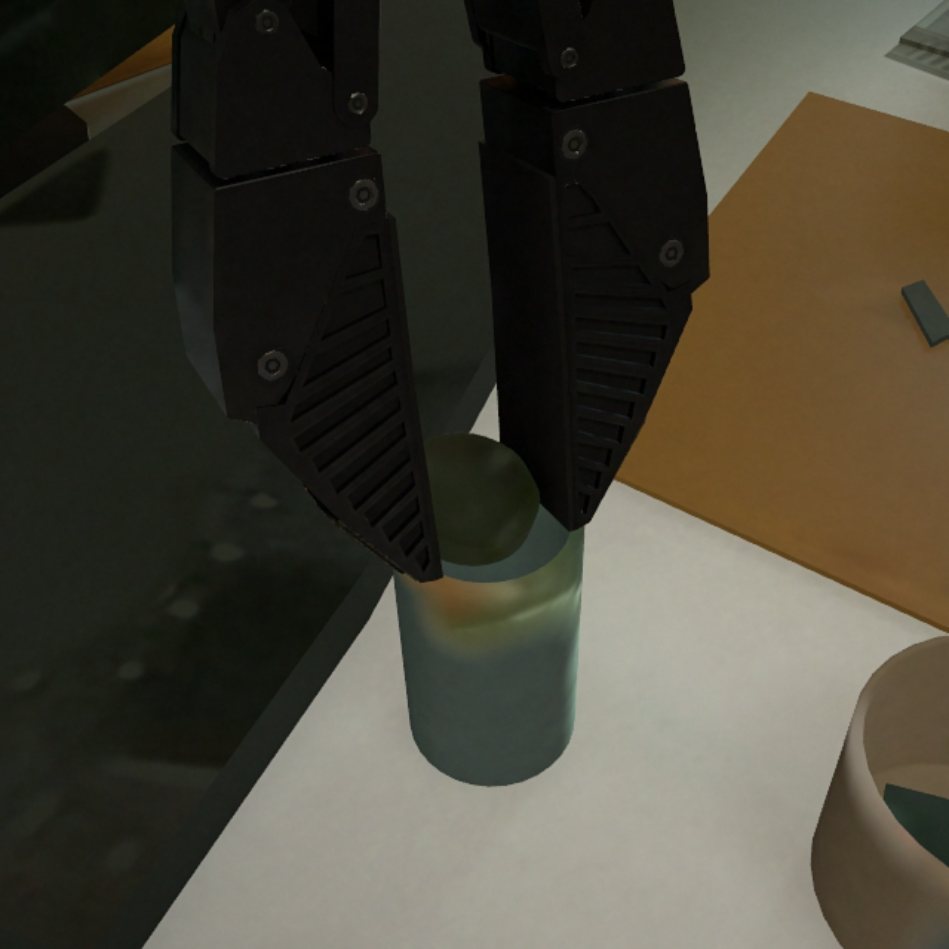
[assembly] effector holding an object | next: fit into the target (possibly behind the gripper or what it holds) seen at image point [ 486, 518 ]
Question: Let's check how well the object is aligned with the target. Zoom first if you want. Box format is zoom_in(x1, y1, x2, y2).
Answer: zoom_in(330, 330, 740, 740)
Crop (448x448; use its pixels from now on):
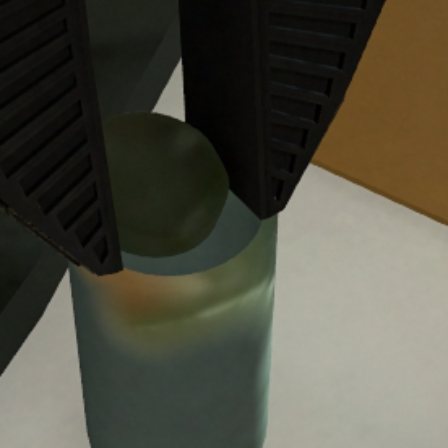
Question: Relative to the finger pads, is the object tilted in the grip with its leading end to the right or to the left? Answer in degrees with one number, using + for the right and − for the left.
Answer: -7
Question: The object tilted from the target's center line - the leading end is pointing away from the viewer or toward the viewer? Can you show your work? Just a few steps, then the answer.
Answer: Leading end at [145, 194]
10 mm back along its center line: [158, 159]
If it were straight, that would be at [143, 151]
The difference has a component of 6.3 px toward the viewer
At about 4.22 px/mm, that's 6.3 / 4.22 = 1.5 mm
Its tail end leans asin(1.5 / 10) = 9° that way, so its leading end points away from the viewer
Final answer: Away
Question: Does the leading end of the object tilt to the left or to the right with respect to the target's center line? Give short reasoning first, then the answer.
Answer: Leading end at [145, 194]
10 mm back along its center line: [158, 159]
If it were straight, that would be at [143, 151]
The difference has a component of 14.6 px to the right
At about 6.09 px/mm, that's 14.6 / 6.09 = 2.4 mm
Its tail end leans asin(2.4 / 10) = 14° that way, so its leading end points to the left
Final answer: Left
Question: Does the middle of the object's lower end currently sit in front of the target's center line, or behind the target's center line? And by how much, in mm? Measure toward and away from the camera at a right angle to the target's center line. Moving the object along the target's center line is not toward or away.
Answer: 4.1 mm in front
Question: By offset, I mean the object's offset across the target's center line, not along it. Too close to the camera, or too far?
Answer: Too close.
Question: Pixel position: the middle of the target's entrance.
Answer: [170, 205]
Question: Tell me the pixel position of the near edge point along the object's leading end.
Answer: [144, 258]
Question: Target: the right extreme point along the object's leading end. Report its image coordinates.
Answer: [219, 201]
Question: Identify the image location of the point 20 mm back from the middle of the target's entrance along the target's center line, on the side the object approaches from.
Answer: [167, 121]
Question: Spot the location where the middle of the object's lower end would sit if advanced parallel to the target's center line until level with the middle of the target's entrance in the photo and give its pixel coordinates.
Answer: [147, 223]
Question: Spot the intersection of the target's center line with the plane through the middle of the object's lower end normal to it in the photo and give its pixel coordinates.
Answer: [169, 176]
